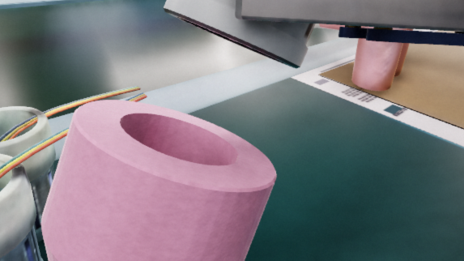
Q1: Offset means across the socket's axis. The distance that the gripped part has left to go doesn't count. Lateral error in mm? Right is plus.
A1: 4 mm
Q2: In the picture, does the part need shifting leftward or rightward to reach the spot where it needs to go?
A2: It needs shifting leftward.
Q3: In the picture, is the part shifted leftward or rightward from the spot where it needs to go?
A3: It's shifted rightward.
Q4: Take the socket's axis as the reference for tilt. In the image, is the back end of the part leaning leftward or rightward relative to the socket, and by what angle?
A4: Rightward, 3°
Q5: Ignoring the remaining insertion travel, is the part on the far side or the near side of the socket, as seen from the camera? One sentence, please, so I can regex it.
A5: It is on the near side.
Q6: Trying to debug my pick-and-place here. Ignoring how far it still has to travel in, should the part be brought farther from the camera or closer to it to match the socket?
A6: Farther
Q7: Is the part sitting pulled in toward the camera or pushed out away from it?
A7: Pulled in toward the camera, 15 mm.
